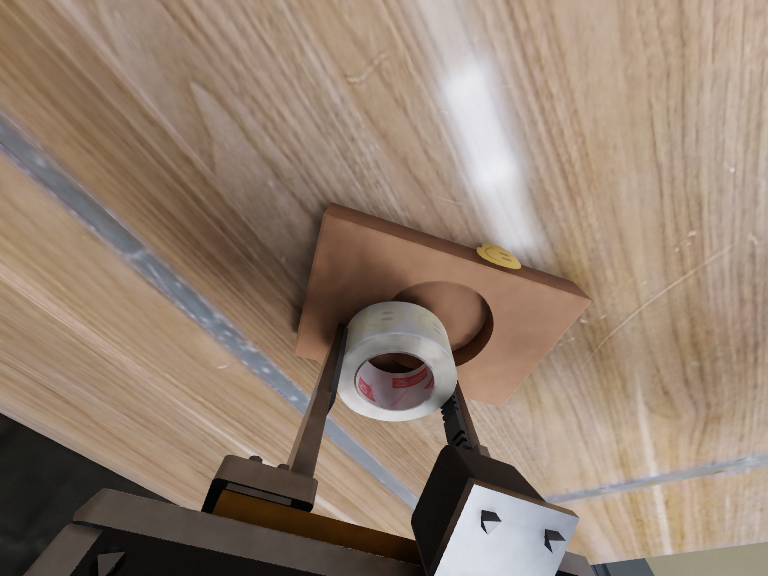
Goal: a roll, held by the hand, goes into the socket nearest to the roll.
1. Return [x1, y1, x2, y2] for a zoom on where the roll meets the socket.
[220, 170, 550, 500]
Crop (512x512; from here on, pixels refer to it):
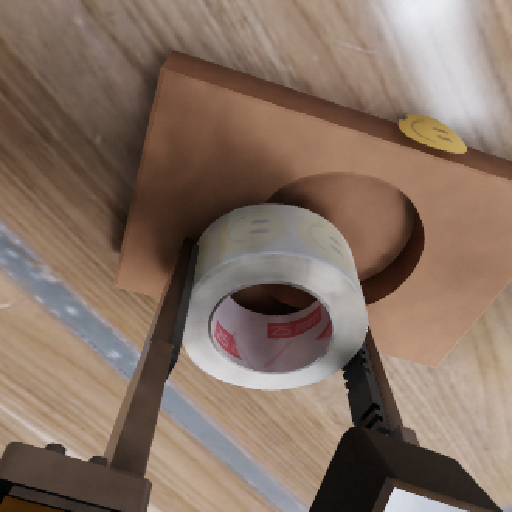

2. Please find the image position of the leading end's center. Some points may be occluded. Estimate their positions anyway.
(270, 271)

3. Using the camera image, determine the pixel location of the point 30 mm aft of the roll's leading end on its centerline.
(269, 329)

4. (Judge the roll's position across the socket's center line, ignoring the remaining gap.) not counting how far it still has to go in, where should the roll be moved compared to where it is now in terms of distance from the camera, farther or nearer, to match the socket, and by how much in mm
nearer, 7.9 mm

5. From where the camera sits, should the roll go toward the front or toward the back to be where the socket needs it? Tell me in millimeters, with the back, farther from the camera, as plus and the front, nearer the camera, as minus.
-7.9 mm

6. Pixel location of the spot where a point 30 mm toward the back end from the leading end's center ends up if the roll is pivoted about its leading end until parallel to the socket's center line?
(270, 331)

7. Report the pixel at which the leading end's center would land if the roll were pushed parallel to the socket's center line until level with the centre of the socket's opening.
(270, 268)
